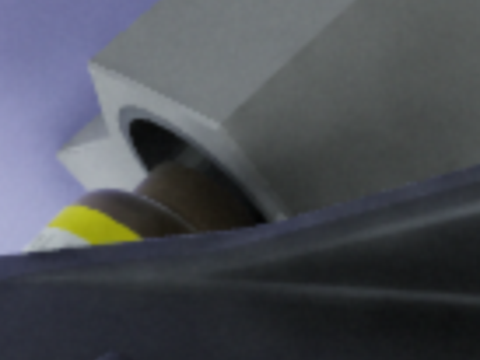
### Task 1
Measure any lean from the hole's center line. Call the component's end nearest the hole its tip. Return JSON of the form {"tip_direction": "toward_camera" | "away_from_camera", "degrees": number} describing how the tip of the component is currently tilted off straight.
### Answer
{"tip_direction": "away_from_camera", "degrees": 10}

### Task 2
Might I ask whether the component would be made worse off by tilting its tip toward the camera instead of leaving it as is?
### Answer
No

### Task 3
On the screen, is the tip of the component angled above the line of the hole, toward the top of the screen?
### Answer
Yes

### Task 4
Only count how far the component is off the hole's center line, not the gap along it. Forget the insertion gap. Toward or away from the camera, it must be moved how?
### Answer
Away from the camera

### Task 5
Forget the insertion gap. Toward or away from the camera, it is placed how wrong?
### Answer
Too much toward the camera
